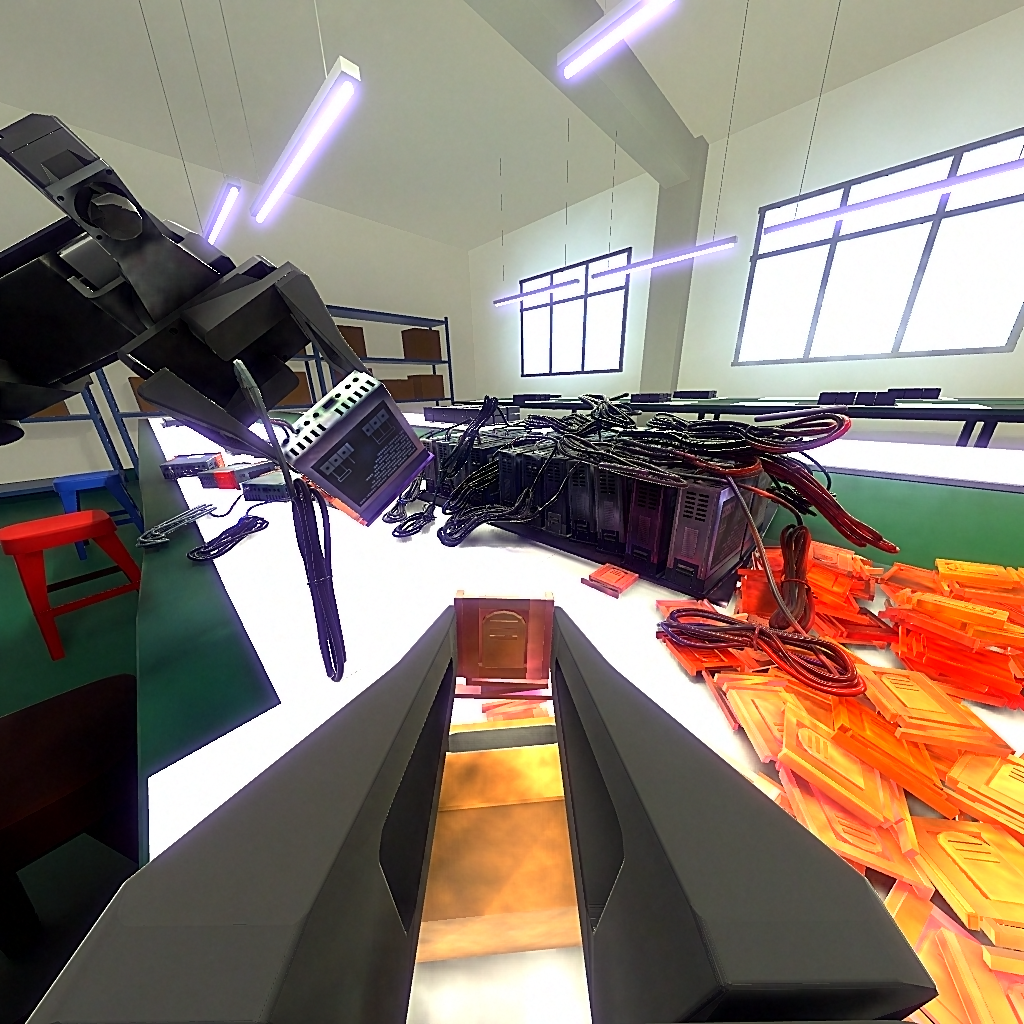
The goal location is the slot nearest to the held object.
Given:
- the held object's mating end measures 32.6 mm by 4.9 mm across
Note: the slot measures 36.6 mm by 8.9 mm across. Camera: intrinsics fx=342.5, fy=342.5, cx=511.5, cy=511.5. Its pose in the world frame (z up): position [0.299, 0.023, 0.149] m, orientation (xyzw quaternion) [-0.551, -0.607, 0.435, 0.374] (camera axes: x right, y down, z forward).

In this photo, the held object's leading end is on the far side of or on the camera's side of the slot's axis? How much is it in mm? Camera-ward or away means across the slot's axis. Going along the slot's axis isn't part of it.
0.2 mm to the camera's side
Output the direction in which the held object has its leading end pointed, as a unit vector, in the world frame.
[0.06, -0.05, -1.00]
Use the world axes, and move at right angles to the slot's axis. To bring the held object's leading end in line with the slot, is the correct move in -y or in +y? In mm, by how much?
0.4 mm -y
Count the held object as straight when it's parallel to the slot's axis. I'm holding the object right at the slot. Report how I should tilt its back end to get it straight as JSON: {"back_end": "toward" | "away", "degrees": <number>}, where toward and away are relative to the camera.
{"back_end": "away", "degrees": 14}
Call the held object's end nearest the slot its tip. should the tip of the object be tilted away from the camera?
no
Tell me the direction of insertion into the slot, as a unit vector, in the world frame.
[0.28, 0.07, -0.96]
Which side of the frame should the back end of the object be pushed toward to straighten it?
Left
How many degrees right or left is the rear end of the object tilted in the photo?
4° right.
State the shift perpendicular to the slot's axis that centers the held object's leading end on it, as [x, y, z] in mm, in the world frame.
[-0.1, -0.4, -0.1]
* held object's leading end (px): (502, 694)
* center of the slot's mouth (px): (503, 738)
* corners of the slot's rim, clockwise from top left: (448, 733), (557, 724), (562, 743), (444, 753)
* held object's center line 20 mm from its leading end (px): (503, 641)
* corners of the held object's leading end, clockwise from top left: (452, 688), (552, 690), (553, 700), (450, 698)
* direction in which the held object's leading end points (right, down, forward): [-0.03, 0.96, 0.29]
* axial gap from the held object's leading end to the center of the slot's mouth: 14.6 mm
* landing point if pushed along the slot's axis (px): (504, 738)
